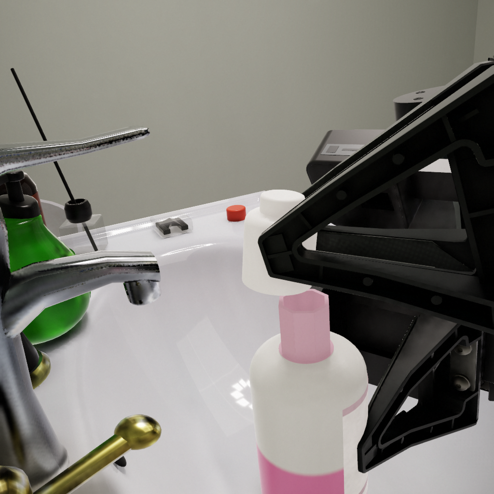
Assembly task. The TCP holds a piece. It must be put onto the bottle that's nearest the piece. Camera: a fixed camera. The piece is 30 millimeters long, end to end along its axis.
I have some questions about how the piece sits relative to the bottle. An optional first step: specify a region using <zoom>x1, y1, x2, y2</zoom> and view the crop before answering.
<zoom>170, 110, 410, 350</zoom>
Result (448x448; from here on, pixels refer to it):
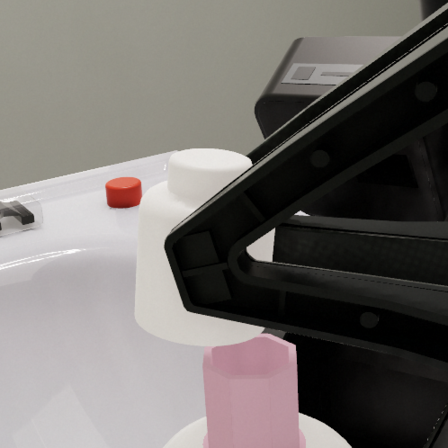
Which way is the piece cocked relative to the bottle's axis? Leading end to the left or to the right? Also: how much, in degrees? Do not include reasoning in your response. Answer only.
left, 7.1°
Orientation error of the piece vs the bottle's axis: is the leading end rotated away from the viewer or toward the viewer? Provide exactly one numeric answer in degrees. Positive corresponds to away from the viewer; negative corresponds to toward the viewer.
-2.5
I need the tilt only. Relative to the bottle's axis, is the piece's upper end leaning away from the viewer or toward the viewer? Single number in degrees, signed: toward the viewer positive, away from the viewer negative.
-2.5
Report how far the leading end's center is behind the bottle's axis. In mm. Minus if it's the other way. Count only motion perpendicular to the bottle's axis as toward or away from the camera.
-4
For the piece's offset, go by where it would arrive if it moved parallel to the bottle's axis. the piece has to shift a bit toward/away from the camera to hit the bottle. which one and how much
away, 4 mm
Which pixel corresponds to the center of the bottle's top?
(250, 355)
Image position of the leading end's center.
(200, 317)
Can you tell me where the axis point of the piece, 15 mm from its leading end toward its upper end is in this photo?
(205, 238)
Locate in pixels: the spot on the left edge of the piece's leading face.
(134, 313)
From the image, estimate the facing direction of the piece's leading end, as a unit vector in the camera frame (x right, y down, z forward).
[-0.04, 0.93, 0.35]
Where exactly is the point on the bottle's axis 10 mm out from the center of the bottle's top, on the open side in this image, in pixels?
(247, 307)
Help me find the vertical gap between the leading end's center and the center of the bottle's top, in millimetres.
11 mm
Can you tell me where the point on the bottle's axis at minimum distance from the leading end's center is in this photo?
(247, 304)
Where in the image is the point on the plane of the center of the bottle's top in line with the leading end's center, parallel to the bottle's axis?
(203, 369)
